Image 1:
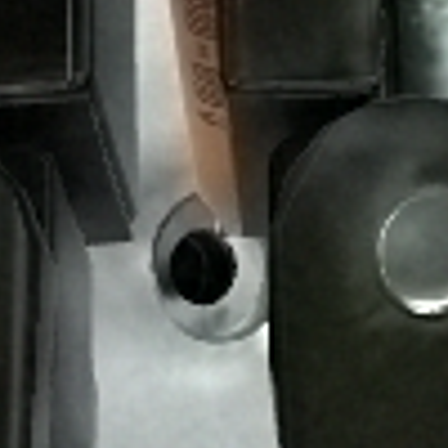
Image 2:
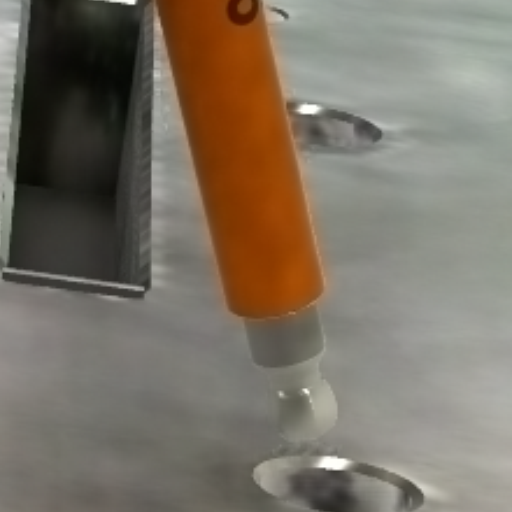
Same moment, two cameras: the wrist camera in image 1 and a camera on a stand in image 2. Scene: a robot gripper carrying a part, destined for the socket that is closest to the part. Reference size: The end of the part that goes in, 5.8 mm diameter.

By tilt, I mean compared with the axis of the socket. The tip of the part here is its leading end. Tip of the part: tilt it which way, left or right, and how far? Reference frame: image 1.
16° to the left
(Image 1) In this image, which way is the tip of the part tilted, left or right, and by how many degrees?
Right, 16 degrees
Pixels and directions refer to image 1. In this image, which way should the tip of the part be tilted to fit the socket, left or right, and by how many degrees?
Left, 16 degrees
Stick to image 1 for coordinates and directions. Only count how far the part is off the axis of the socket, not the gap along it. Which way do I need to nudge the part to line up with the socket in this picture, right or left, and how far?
Left, 1.3 mm
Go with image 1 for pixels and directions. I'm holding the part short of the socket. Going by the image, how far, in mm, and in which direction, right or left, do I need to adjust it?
1.3 mm, left
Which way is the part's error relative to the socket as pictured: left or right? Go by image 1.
Right
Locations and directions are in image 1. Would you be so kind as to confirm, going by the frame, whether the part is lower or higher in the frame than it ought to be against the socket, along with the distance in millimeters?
Higher, 4.1 mm
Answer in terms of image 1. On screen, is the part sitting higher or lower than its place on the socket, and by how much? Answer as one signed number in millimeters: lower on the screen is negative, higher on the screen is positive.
+4.1 mm
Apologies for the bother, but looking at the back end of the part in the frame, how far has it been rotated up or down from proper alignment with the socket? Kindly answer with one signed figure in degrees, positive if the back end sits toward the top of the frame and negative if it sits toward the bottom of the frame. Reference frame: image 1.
+14°
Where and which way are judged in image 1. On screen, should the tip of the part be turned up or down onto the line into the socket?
up
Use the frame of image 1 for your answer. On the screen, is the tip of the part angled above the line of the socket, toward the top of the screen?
No
